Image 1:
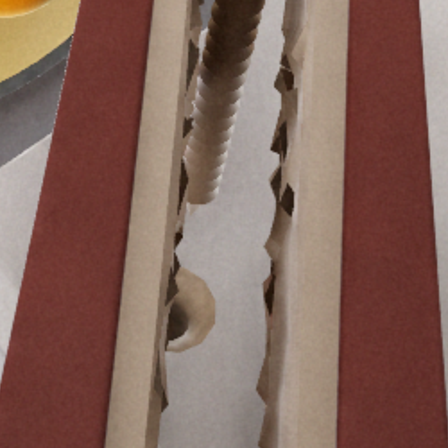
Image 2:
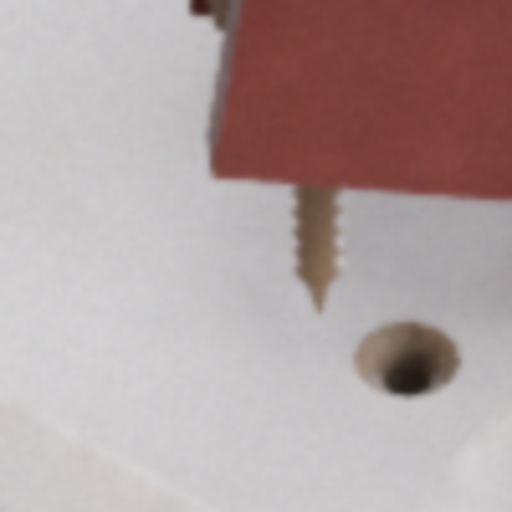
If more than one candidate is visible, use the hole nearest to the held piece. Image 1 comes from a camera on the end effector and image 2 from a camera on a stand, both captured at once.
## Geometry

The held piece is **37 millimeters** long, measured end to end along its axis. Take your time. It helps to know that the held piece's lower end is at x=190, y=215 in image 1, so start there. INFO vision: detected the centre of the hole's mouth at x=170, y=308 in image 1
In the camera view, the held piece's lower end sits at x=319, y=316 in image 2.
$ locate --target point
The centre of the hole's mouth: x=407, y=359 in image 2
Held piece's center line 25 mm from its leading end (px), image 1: x=230, y=40
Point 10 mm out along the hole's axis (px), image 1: x=183, y=249
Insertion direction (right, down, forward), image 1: [-0.11, 0.69, 0.71]
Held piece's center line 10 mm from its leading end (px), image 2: x=316, y=210
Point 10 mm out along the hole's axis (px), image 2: x=407, y=257
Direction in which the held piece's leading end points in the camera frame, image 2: [-0.01, 0.68, 0.73]
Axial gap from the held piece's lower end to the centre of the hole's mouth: 4.5 mm
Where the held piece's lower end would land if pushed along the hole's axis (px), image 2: x=321, y=361
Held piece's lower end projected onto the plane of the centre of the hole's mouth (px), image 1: x=184, y=242
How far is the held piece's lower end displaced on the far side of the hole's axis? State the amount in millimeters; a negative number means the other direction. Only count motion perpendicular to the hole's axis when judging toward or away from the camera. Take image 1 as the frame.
6.2
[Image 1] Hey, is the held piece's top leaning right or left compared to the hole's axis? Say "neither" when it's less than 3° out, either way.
neither
